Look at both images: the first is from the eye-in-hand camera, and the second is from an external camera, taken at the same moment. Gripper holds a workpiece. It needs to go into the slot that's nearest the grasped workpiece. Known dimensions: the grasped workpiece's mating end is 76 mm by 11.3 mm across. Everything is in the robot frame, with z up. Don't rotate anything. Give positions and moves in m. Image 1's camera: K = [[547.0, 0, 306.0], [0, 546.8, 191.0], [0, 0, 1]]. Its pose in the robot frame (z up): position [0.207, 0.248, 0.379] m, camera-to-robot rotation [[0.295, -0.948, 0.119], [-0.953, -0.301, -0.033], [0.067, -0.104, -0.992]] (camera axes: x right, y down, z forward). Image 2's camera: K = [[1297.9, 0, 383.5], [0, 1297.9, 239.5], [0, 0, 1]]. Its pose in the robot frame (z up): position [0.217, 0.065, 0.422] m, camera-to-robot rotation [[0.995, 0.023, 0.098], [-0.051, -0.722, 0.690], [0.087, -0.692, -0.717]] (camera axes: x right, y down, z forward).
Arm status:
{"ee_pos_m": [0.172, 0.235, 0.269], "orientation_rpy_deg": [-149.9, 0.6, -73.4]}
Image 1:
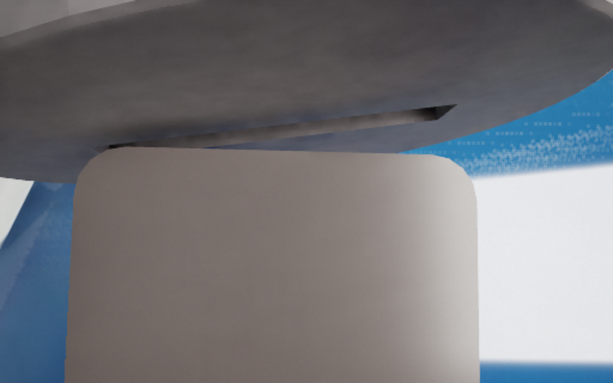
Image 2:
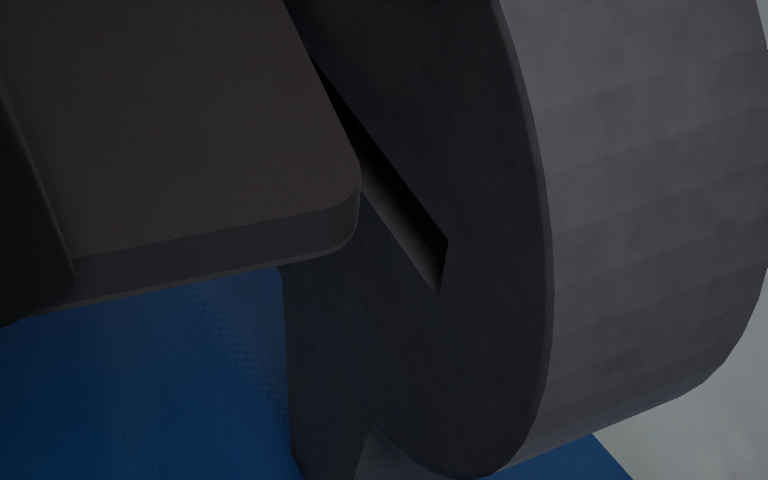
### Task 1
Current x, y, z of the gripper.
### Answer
[0.172, 0.235, 0.269]
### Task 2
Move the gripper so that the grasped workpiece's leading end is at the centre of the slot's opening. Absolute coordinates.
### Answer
[0.179, 0.238, 0.254]
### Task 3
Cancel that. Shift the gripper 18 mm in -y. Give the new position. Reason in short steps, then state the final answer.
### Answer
Now at [0.172, 0.235, 0.269]
Move by [0.000, -0.018, 0.000]
x: 0.172 + 0.000 = 0.172
y: 0.235 - 0.018 = 0.217
z: 0.269 + 0.000 = 0.269
=> [0.172, 0.217, 0.269]
